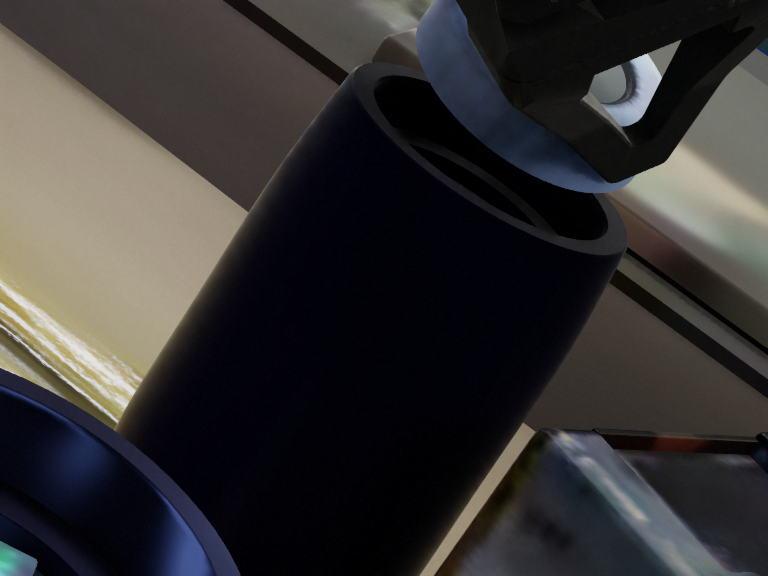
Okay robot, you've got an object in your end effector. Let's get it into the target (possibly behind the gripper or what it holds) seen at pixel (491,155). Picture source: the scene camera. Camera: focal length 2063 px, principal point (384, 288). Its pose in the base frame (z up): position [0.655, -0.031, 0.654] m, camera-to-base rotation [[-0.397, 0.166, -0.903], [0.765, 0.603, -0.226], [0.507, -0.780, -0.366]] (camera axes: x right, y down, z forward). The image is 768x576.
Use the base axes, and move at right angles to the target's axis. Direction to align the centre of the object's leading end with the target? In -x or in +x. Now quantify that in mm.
+x, 3.1 mm
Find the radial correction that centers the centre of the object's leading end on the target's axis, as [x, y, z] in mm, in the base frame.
[3.1, 1.1, 0.0]
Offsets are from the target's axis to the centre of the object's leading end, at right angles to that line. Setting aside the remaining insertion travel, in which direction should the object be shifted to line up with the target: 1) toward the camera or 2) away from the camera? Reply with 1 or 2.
1
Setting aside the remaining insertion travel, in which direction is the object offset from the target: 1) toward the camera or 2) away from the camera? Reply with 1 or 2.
2
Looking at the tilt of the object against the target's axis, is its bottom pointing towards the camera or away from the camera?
away
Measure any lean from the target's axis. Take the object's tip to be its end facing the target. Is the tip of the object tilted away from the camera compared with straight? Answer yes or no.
yes
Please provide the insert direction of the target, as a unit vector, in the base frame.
[0.00, 0.00, -1.00]
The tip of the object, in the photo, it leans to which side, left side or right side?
left
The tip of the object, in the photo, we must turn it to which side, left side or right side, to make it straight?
right
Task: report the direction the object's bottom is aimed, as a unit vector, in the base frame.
[-0.21, -0.12, -0.97]
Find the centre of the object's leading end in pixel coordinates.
(529, 95)
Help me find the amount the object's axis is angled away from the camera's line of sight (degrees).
62°
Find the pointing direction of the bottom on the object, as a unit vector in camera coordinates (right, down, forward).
[-0.50, 0.65, 0.57]
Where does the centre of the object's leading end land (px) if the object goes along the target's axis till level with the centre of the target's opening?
(492, 151)
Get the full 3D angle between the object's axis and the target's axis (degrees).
14°
